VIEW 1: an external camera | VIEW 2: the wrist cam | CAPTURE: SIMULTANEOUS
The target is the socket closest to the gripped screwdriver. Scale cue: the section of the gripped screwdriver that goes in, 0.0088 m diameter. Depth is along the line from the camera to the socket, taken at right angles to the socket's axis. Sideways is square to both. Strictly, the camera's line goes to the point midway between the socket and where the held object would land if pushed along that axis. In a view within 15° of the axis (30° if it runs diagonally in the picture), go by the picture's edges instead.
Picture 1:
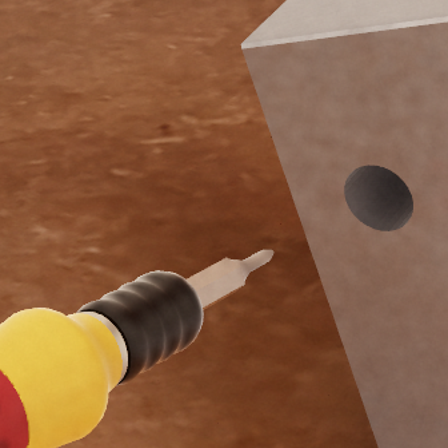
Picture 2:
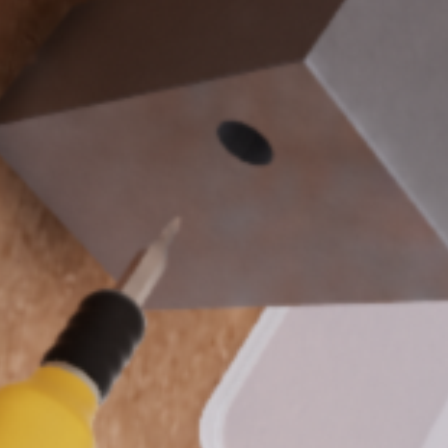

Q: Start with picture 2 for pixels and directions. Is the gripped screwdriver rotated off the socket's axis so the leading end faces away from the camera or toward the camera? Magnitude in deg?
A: 13° away
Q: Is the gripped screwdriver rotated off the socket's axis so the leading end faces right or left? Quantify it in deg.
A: 1° left
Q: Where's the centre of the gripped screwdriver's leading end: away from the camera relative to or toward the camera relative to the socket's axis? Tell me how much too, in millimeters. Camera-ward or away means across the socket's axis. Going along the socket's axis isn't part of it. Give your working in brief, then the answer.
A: Picture 2: leading end at [178, 218], socket at [245, 143]
Picture 1: leading end at [272, 252], socket at [378, 198]
Let g be the gap along the axis, d the offset away from picture 2's camera, and s the offset to the right in picture 2
s ≈ -1.9 mm
In picture 2 it looks 14.6 mm out along the axis: 0.85 g + 0.53 d = 14.6
In picture 1 it looks -5.9 mm across the axis (right is positive): 0.99 d + 0.16 s = -5.9
Solving: g = 20.7 mm, d = -5.7 mm
Answer: 5.7 mm toward
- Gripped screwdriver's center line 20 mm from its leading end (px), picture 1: [176, 304]
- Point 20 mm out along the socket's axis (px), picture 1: [314, 275]
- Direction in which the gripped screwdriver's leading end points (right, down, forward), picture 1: [0.62, -0.33, 0.71]
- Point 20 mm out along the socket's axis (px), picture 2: [181, 237]
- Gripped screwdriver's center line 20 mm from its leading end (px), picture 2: [119, 309]
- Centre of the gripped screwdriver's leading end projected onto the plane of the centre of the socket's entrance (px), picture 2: [245, 120]
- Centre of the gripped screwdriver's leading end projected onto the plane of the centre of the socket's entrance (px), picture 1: [340, 174]
